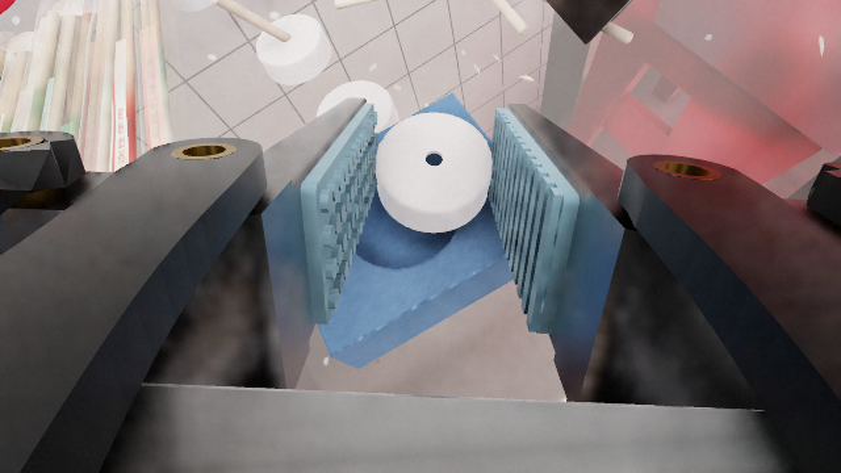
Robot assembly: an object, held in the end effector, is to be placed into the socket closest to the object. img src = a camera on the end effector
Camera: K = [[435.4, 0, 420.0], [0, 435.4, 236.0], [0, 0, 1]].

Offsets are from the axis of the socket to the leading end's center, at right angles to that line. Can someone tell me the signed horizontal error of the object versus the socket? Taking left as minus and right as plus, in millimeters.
+11.5 mm
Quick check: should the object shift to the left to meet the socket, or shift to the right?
It should shift to the left.
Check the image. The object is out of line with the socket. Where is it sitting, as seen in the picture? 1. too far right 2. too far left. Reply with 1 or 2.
1
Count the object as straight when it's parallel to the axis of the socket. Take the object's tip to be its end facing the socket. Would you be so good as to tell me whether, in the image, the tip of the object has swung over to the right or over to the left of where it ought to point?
It has swung 9° over to the left.
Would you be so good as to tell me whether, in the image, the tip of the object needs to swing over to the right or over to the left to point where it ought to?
It needs to swing 9° over to the right.
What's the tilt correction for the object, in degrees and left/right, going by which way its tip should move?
9° right
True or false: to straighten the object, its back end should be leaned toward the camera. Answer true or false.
false
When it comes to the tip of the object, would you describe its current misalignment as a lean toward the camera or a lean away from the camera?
Away
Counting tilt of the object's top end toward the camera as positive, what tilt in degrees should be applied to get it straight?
-5°
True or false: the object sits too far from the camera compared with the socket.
True
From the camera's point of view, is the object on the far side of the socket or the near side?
The far side
